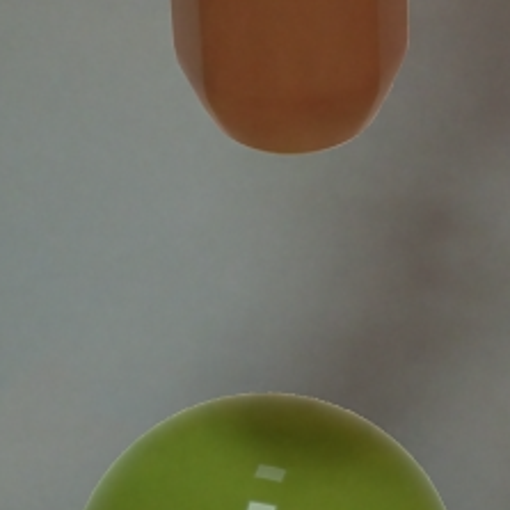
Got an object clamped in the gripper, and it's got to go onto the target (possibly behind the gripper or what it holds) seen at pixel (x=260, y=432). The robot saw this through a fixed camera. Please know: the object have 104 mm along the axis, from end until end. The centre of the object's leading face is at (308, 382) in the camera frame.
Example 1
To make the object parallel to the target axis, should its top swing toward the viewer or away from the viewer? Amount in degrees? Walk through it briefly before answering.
If it were straight, the object would be seen about 54° from end-on
It's seen about 55° from end-on
Its top leans 55 - 54 = 1° away from the viewer, so its lower end points toward the viewer
Final answer: 1 deg toward
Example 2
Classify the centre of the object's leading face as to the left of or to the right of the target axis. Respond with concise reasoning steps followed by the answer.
Lower end at (308, 382), target at (260, 432)
Gap along the axis ≈ 5.1 mm
Pushed straight on, it lands at (309, 429)
Its miss has a component of 48.8 px to the right
Scale that way ≈ 11.79 px/mm
Offset = 48.8 / 11.79 = 4.1 mm
Final answer: Right
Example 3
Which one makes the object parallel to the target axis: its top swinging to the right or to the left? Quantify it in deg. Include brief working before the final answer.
Lower end at (308, 382)
30 mm back along its center line: (294, 79)
If it were straight, that would be at (301, 82)
The difference has a component of 7.0 px to the left
At about 12.49 px/mm, that's 7.0 / 12.49 = 0.6 mm
Its top leans asin(0.6 / 30) = 1° that way, so its lower end points to the right
Final answer: 1 deg right
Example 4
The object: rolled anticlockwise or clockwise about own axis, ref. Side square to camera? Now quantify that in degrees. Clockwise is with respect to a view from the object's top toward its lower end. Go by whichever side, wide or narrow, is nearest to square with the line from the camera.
22 deg anticlockwise
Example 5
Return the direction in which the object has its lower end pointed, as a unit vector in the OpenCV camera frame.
[-0.03, 0.82, 0.57]
